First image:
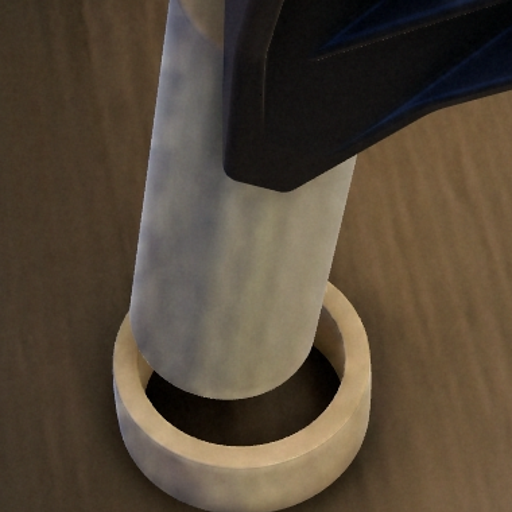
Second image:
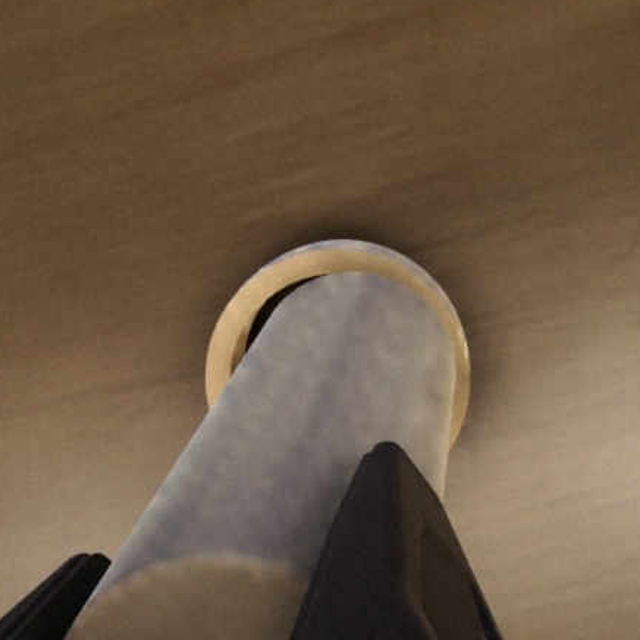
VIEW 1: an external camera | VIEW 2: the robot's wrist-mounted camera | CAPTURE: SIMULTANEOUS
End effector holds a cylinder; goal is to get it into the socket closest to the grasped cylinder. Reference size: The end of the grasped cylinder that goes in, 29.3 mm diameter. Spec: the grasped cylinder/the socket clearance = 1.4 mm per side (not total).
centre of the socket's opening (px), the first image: [241, 357]
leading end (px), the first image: [222, 319]
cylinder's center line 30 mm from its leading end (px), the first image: [242, 217]
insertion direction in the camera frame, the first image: [-0.02, 0.58, 0.82]
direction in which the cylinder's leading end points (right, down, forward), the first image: [-0.15, 0.52, 0.84]
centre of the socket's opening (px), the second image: [336, 380]
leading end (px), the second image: [355, 366]
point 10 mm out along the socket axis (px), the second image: [330, 394]
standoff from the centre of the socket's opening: 5.2 mm
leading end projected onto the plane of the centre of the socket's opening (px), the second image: [357, 360]
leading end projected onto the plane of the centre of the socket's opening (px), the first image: [223, 338]
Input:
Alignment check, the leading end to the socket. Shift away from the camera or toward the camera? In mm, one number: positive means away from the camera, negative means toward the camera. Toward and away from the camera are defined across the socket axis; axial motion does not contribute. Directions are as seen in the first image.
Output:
-3.8
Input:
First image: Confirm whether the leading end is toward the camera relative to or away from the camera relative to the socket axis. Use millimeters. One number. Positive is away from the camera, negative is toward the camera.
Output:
3.8
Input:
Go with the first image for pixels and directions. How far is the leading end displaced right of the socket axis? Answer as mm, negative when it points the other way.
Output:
-2.6
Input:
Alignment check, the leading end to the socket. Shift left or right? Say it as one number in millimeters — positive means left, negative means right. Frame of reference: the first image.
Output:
-2.6
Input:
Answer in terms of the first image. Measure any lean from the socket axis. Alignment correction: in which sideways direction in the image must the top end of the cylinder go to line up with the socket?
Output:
Left
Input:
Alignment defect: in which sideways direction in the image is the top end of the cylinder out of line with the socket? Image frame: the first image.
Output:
Right
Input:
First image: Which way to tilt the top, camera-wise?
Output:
Away from the camera.
